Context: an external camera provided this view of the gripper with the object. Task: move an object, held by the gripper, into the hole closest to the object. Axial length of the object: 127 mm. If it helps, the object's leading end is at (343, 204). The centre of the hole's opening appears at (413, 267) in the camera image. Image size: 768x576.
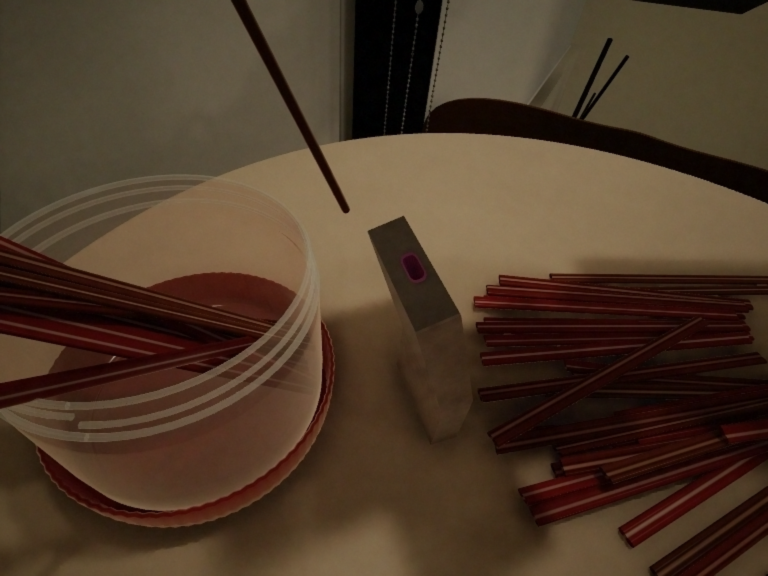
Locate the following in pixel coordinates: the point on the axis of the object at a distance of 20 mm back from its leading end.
(299, 118)
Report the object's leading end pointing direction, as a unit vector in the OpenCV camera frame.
[0.29, 0.55, 0.78]
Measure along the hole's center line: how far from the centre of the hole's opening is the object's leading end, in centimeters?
2.2 cm
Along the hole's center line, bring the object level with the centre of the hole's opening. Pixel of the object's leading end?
(369, 269)
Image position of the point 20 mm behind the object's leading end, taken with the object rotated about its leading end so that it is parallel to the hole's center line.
(307, 116)
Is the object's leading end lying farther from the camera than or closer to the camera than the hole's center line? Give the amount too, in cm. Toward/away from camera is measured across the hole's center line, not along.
0.4 cm farther
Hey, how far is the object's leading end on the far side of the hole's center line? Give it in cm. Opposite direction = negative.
0.4
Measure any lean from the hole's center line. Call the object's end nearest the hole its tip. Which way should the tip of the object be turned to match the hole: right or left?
Left
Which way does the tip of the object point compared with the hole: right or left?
Right
